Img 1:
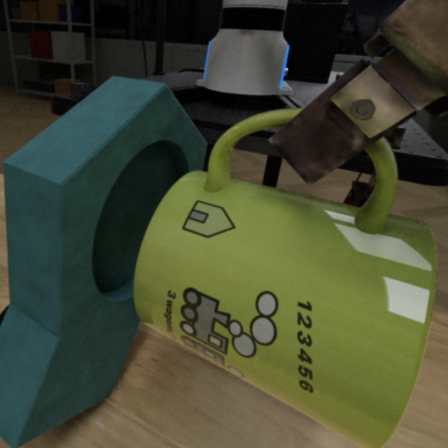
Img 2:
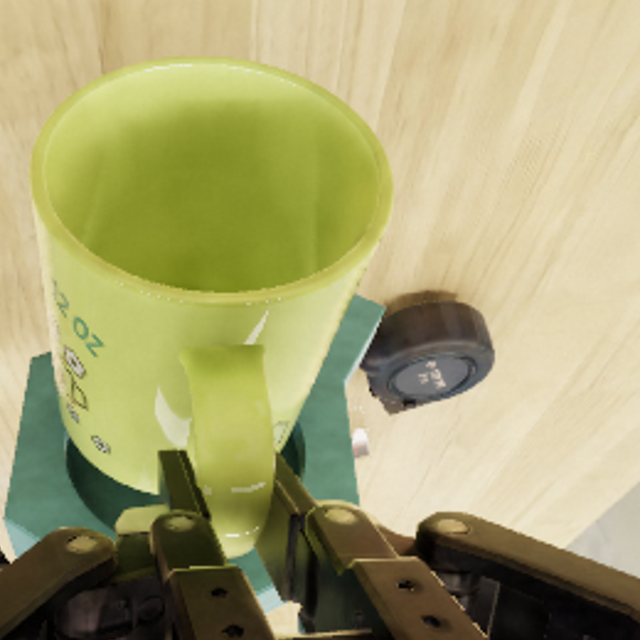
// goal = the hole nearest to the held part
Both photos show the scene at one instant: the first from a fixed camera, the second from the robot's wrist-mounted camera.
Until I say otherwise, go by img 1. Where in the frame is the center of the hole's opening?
(150, 221)
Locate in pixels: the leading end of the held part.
(180, 246)
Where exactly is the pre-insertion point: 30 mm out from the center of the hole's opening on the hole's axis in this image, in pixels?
(200, 241)
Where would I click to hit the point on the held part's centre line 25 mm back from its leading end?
(223, 263)
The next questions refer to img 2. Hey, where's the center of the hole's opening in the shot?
(184, 441)
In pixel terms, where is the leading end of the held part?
(176, 390)
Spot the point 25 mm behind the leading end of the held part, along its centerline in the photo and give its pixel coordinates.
(183, 347)
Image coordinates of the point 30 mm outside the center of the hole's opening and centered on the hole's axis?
(191, 393)
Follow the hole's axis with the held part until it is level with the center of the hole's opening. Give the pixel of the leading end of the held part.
(173, 418)
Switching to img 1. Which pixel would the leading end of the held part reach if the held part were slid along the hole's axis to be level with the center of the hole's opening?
(152, 235)
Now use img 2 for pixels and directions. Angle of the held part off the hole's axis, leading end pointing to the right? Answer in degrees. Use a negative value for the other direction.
-1
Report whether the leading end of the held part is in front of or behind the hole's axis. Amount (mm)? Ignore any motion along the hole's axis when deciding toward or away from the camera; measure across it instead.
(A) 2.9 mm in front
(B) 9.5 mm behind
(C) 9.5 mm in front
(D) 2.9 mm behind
B
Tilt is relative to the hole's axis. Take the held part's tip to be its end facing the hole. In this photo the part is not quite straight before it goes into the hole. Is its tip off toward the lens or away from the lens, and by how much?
Away from the lens, 2°
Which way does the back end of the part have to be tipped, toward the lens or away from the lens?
Away from the lens
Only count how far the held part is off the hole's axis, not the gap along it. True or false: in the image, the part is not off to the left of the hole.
False
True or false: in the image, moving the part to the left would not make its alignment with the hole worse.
False
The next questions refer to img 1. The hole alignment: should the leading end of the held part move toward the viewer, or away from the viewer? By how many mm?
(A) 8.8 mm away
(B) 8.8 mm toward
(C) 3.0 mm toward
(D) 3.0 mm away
B
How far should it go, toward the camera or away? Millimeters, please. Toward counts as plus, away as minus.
+8.8 mm
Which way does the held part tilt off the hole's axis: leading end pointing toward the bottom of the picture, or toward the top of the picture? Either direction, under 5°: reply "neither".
neither
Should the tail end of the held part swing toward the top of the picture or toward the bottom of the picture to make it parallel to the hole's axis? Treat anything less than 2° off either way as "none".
none
